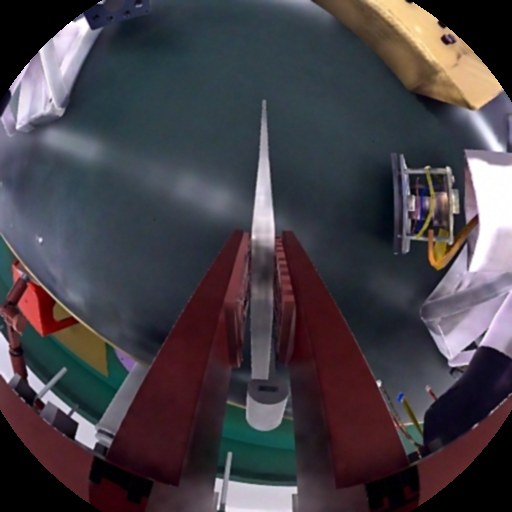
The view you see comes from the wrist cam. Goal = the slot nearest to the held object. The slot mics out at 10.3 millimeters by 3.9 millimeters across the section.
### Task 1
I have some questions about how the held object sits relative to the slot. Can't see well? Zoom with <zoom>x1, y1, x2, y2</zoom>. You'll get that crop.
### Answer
<zoom>200, 340, 300, 440</zoom>
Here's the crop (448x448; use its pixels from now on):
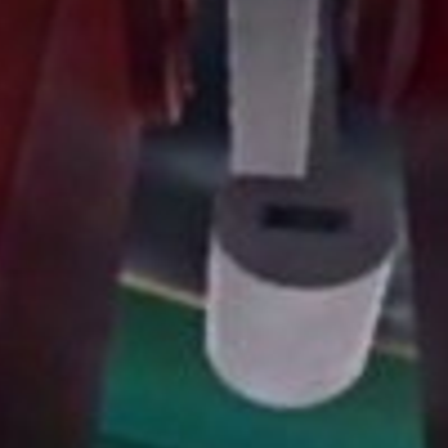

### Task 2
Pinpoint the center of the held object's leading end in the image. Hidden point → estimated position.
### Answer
[268, 169]

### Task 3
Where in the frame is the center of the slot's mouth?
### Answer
[305, 218]

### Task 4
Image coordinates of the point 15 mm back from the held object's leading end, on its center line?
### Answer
[272, 82]

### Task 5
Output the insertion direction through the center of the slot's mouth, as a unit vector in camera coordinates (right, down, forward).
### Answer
[-0.05, 0.97, 0.25]

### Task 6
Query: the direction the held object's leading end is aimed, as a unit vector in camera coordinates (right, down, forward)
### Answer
[-0.02, 0.96, 0.28]

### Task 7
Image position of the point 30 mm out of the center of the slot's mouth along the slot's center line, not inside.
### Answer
[328, 51]

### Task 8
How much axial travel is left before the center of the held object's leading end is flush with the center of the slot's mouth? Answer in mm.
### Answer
13 mm

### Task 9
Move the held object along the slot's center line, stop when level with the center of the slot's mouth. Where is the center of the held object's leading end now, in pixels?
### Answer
[262, 231]

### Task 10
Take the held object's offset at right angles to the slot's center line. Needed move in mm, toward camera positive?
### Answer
-3 mm

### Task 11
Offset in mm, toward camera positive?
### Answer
3 mm

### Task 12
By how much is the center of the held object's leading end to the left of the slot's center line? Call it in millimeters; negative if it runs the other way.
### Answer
5

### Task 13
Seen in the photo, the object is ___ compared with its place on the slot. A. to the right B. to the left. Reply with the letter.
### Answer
B

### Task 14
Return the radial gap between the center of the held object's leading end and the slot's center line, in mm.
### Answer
6
